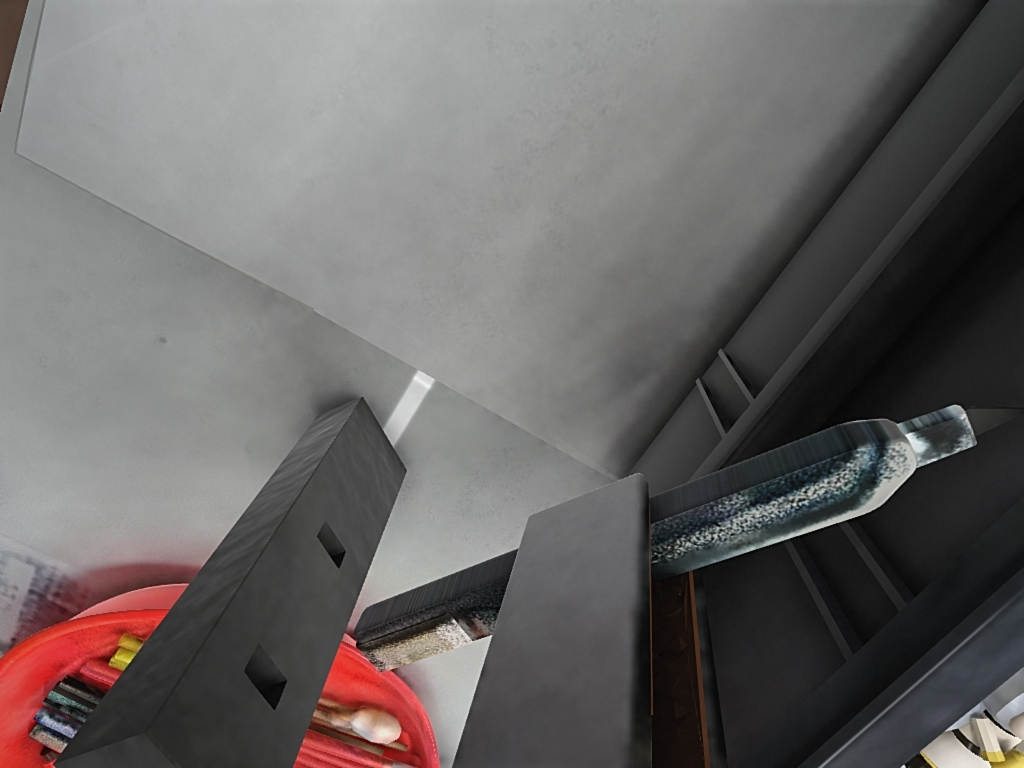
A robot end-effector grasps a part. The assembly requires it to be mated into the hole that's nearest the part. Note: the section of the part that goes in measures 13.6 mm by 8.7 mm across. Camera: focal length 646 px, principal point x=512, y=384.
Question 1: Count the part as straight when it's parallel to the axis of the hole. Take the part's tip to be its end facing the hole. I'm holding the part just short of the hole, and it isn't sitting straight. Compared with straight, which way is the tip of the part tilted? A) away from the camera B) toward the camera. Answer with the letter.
A
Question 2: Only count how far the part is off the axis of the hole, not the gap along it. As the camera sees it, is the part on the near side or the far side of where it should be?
the near side
